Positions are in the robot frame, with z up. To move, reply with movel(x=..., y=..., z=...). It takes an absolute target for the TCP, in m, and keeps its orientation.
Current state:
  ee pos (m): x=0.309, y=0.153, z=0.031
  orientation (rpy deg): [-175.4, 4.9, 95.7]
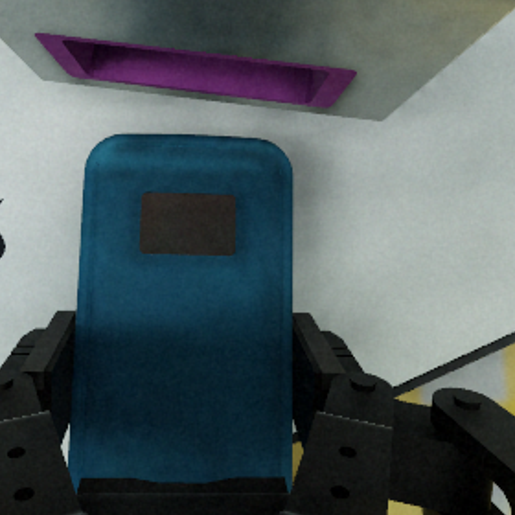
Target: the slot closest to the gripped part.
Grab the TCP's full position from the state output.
x=0.309, y=0.153, z=0.031
